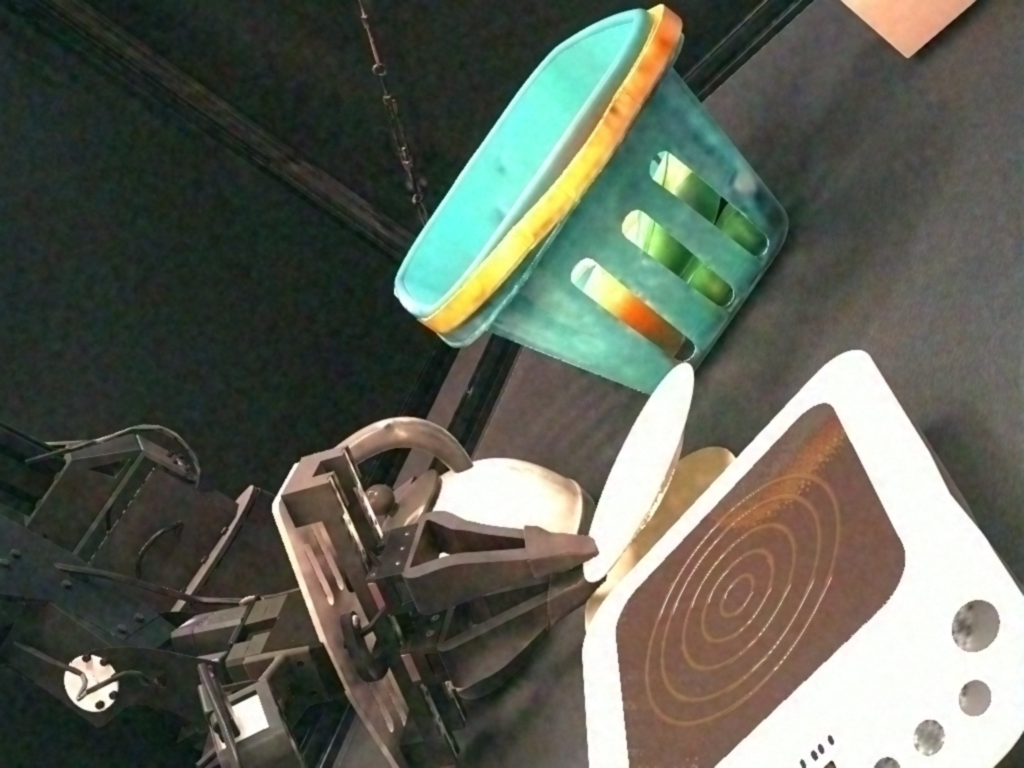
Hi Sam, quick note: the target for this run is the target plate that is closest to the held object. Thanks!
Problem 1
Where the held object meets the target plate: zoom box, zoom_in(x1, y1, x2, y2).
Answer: zoom_in(410, 218, 960, 768)
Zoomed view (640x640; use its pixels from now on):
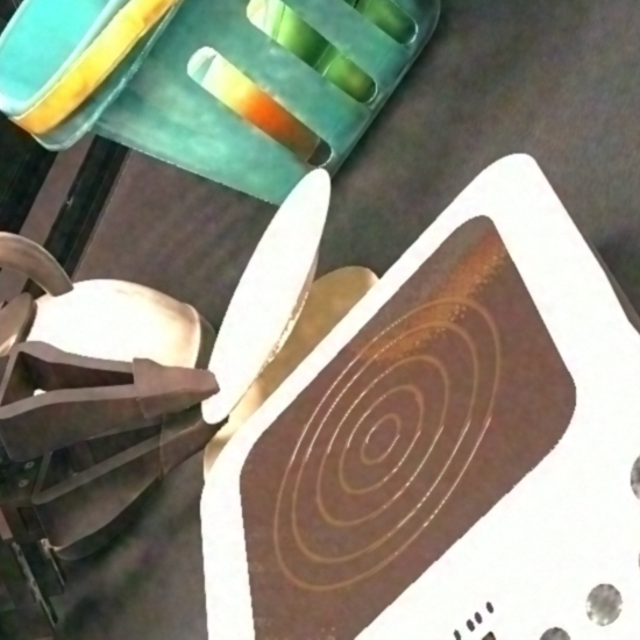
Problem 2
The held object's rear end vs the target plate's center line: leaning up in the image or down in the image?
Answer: down
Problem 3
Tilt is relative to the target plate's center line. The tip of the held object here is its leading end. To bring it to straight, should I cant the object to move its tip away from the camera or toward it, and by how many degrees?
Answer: Tip away from the camera, 9°
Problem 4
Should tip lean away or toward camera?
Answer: away
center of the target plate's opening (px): [288, 382]
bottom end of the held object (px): [286, 305]
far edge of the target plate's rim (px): [250, 353]
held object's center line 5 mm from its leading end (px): [273, 299]
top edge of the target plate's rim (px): [360, 275]
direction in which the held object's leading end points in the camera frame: [0.91, 0.42, 0.09]
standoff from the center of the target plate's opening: 1.66 cm
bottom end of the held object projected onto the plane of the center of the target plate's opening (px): [322, 329]
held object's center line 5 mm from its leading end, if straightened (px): [275, 297]
